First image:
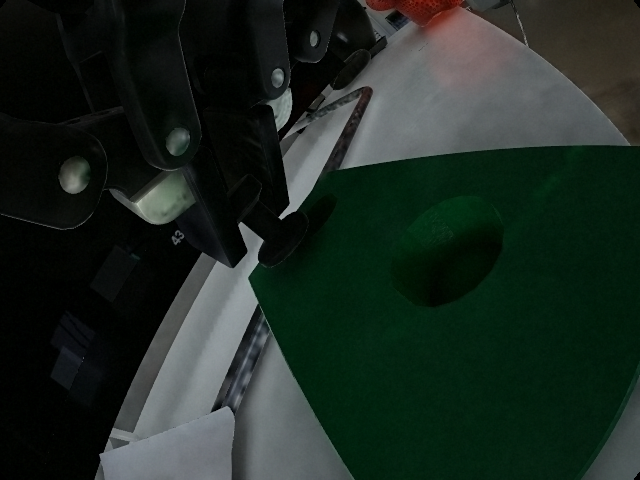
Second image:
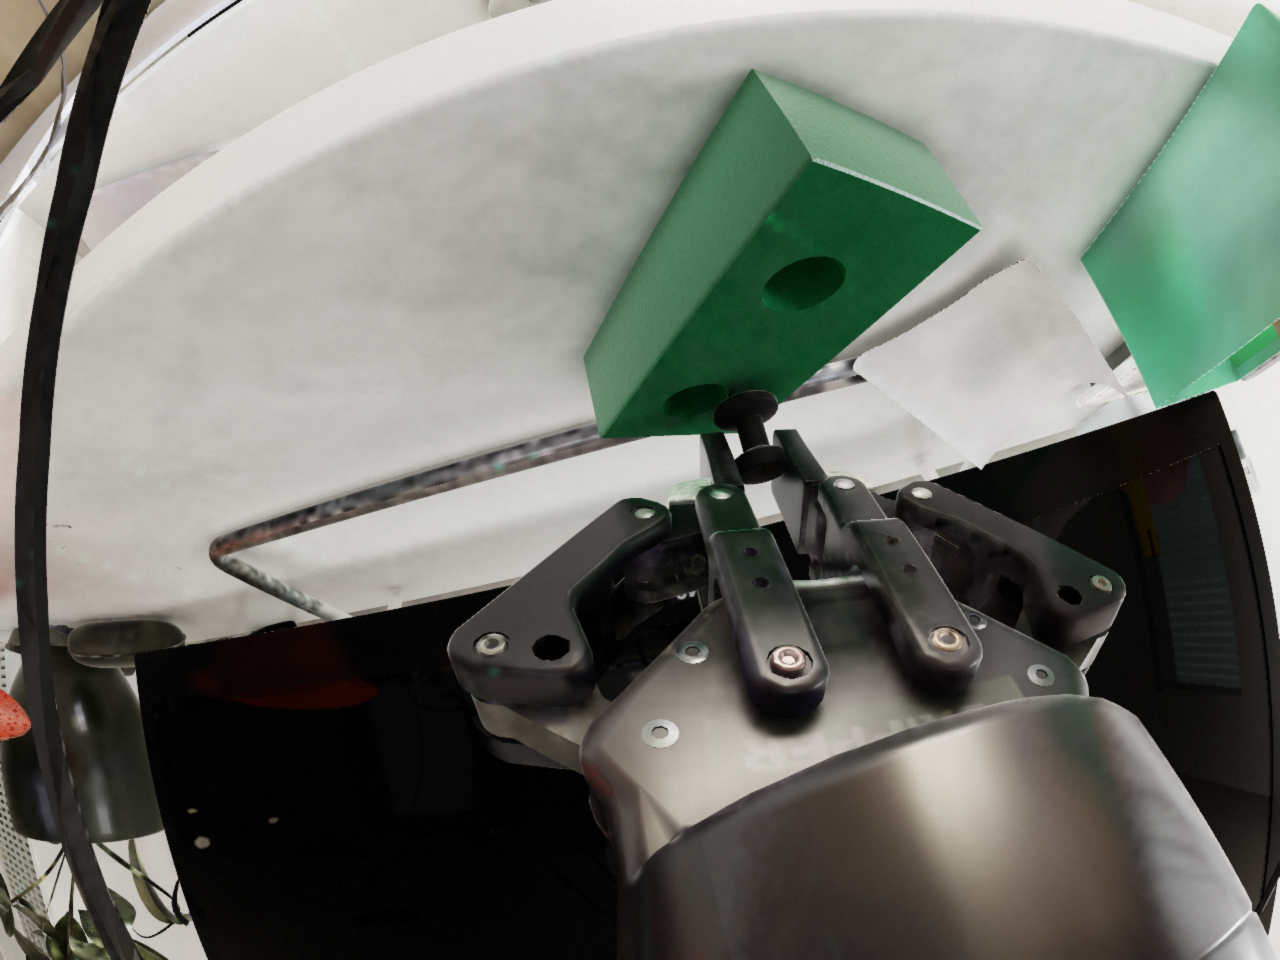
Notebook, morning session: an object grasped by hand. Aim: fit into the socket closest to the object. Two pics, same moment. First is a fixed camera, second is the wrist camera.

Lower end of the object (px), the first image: [286, 241]
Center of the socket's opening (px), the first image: [315, 216]
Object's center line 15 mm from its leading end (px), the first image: [248, 209]
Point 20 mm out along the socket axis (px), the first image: [268, 178]
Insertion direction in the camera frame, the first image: [0.72, 0.57, 0.39]
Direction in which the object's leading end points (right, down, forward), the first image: [0.67, 0.61, 0.43]
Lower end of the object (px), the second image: [744, 406]
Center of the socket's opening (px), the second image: [695, 401]
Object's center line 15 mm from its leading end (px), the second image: [757, 451]
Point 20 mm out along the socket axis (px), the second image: [713, 463]
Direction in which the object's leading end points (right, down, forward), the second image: [-0.18, -0.91, 0.37]
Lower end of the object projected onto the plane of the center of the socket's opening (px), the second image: [739, 392]
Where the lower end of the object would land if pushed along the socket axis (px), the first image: [298, 250]
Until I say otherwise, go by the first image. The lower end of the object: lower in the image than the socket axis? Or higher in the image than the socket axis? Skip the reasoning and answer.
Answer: Lower
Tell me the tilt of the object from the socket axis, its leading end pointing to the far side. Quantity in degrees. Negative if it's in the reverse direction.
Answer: 2
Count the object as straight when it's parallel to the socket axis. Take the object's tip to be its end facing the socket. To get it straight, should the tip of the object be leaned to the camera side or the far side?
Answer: Lean it 2° to the camera side.
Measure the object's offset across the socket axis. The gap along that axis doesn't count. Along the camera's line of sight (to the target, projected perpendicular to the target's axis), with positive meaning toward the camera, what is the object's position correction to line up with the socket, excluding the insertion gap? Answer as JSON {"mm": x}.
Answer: {"mm": -6.8}
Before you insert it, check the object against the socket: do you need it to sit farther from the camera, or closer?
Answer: Farther
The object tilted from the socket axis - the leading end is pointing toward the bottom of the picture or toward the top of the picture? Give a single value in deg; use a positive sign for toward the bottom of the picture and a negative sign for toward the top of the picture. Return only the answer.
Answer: 4
